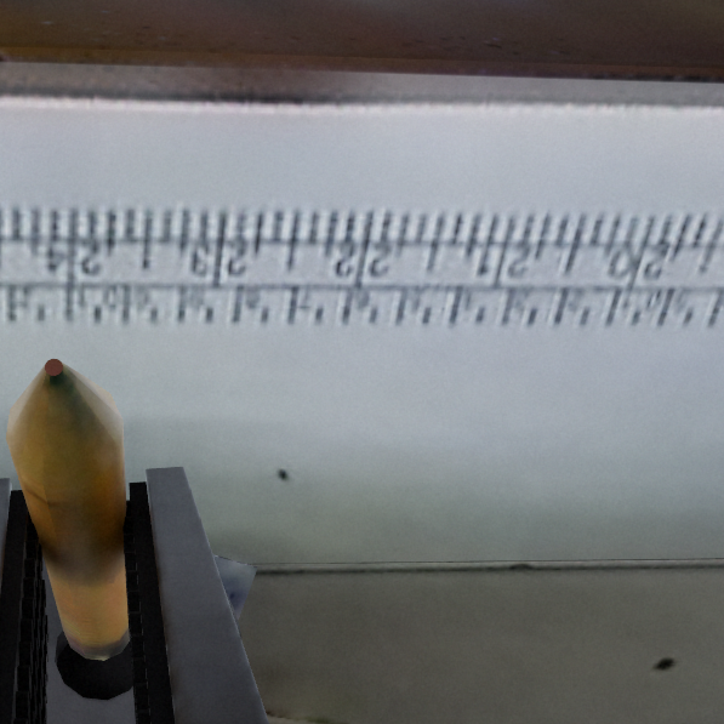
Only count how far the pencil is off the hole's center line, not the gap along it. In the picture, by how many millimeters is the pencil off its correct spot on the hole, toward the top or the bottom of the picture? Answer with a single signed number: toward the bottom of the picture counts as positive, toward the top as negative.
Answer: -2.4 mm
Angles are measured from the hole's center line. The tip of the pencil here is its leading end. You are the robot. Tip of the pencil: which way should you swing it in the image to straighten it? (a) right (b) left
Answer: b
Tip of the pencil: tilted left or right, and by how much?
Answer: Right by 3°
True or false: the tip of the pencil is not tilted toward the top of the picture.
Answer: False
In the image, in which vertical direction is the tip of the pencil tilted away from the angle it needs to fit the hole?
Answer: Up
